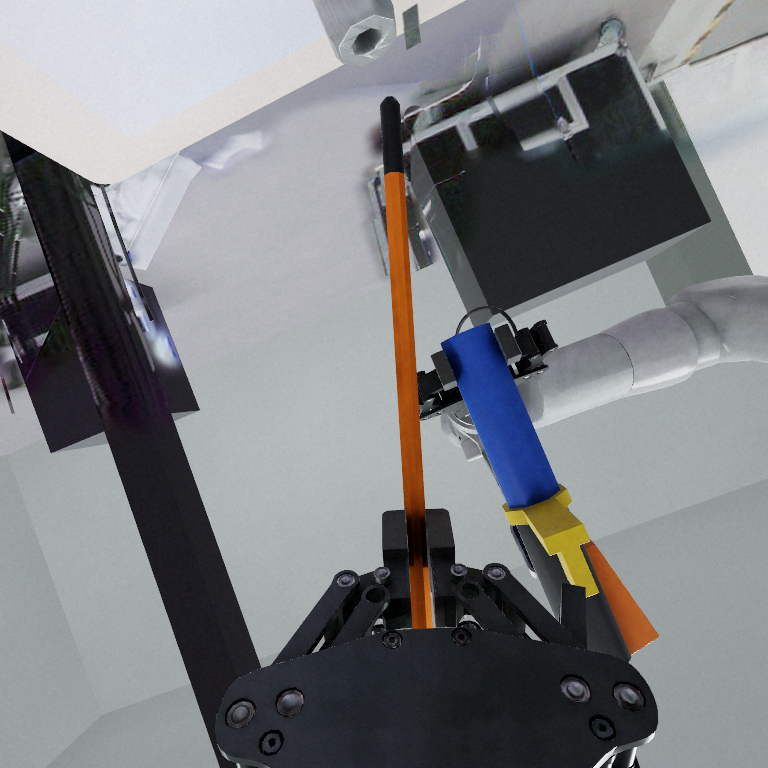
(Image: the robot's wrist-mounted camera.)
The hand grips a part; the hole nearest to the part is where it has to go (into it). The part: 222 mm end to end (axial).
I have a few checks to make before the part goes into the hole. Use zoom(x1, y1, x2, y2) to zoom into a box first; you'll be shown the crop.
zoom(310, 0, 500, 190)
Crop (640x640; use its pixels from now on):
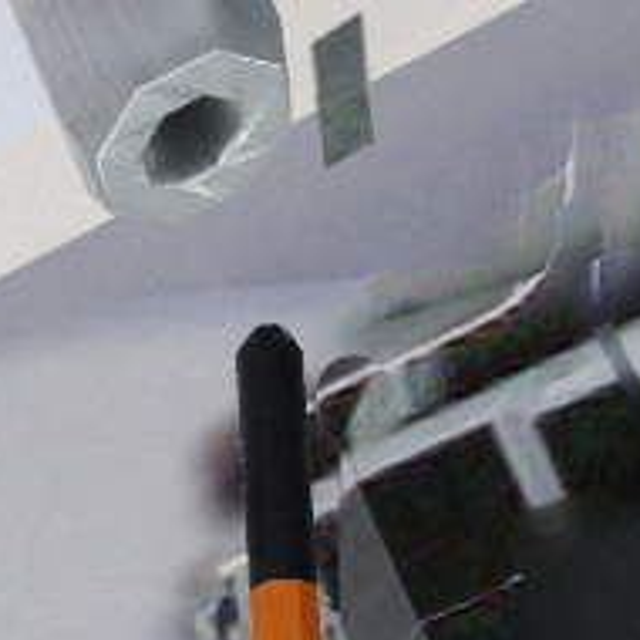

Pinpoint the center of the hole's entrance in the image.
(195, 143)

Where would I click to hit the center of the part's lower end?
(267, 334)

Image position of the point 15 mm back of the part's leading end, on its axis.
(276, 475)

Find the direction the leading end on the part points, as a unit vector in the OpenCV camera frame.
[-0.06, -1.00, 0.04]

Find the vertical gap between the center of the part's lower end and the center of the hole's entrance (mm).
22.0

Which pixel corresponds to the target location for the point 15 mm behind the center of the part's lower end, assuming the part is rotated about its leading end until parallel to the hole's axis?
(322, 463)

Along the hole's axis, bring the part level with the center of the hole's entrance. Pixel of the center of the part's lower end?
(187, 146)

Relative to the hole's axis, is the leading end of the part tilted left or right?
Right

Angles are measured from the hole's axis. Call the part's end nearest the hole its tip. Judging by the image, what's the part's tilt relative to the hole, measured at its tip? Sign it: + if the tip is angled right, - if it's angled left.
19°
